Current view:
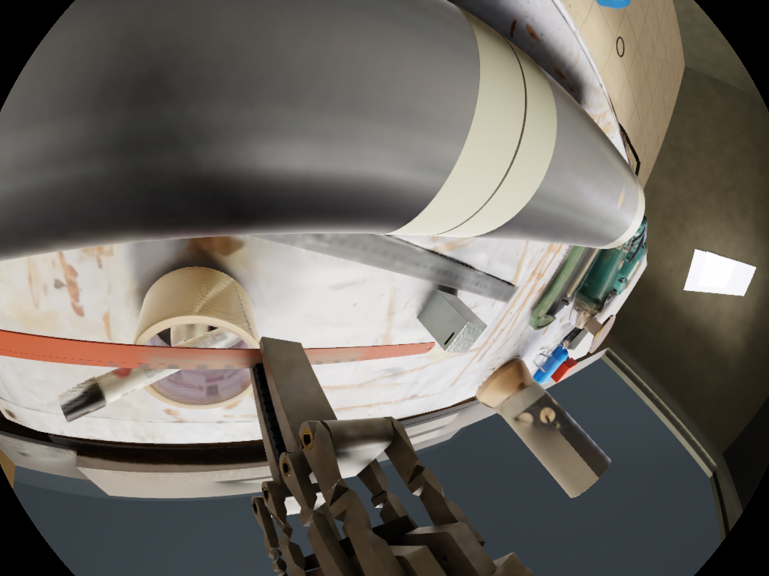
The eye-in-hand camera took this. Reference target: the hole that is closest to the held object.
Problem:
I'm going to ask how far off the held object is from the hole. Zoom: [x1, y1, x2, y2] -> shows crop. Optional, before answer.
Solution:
[390, 300, 490, 400]
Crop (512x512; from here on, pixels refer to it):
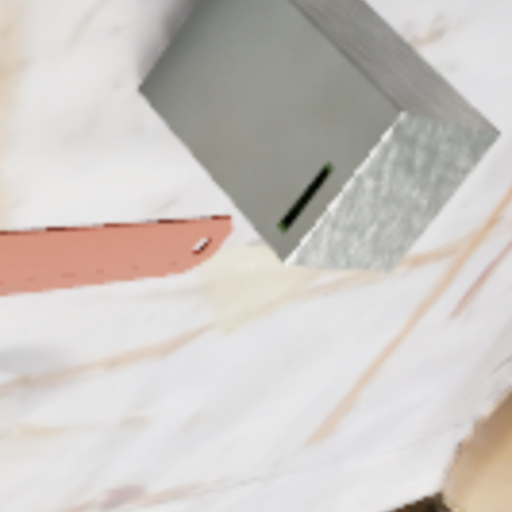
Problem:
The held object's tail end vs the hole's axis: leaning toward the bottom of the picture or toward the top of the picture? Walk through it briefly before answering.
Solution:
Leading end at (221, 241)
30 mm back along its center line: (123, 252)
If it were straight, that would be at (101, 231)
The difference has a component of 17.7 px toward the bottom of the picture
At about 6.6 px/mm, that's 17.7 / 6.6 = 2.7 mm
Its tail end leans asin(2.7 / 30) = 5° that way, so its leading end points toward the top of the picture
Answer: down
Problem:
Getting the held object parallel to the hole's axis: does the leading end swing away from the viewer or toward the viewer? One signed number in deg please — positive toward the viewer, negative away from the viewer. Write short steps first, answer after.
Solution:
If it were straight, the held object would be seen about 38° from end-on
It's seen about 30° from end-on
Its tail end leans 38 - 30 = 8° toward the viewer, so its leading end points away from the viewer
Answer: 8
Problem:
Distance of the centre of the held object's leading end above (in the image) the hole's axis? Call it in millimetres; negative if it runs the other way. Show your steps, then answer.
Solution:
Leading end at (221, 241), hole at (305, 198)
Gap along the axis ≈ 25.0 mm
Pushed straight in, it lands at (306, 248)
Its miss has a component of 50.4 px toward the bottom of the picture
Scale that way ≈ 5.55 px/mm
Offset = 50.4 / 5.55 = 9.1 mm
Answer: -9.1
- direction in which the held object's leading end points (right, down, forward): [0.63, 0.12, 0.77]
